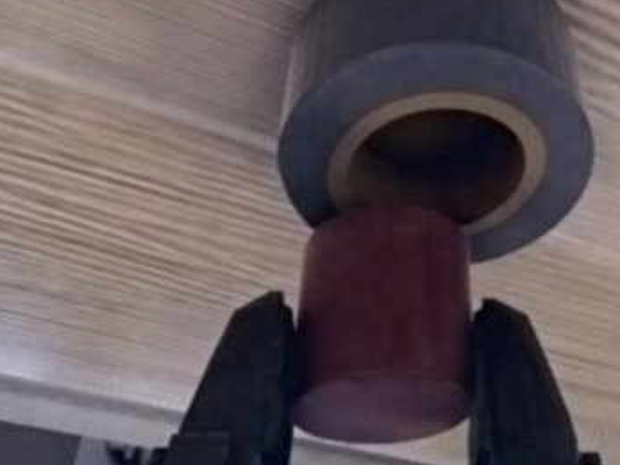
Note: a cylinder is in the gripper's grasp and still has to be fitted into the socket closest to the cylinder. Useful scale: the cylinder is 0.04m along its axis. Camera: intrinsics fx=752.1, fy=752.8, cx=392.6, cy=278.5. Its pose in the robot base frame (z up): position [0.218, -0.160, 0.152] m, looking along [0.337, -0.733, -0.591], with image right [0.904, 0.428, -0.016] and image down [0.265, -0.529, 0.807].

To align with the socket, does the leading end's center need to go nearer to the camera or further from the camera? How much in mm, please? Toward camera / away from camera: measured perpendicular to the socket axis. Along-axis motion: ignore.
nearer, 17.9 mm
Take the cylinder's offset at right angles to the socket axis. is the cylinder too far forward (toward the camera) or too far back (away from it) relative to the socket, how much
too far back, 17.9 mm
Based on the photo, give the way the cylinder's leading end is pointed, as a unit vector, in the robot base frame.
[-0.03, 0.07, -1.00]
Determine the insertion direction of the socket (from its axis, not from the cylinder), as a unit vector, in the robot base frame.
[0.00, 0.00, -1.00]
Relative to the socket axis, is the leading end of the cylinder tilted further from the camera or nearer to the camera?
nearer
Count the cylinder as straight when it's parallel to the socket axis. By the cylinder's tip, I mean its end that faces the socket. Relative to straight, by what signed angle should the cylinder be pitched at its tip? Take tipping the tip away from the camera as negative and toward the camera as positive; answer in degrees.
-4°
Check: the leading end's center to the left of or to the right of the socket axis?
left
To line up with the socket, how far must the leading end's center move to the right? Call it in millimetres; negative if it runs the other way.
11.3
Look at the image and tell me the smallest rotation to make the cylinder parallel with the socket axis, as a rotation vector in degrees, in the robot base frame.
[-4, -2, 0]
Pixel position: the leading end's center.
(385, 254)
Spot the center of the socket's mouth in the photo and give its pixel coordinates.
(434, 176)
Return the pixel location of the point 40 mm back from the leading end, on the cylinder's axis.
(380, 412)
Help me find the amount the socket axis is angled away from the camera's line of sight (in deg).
46°
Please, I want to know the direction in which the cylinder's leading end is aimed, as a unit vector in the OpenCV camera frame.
[0.02, -0.85, 0.53]
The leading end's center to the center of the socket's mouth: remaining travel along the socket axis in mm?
8.2 mm
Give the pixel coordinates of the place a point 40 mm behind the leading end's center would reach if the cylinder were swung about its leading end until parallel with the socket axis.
(380, 407)
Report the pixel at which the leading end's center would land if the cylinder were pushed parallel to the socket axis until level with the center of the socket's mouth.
(385, 227)
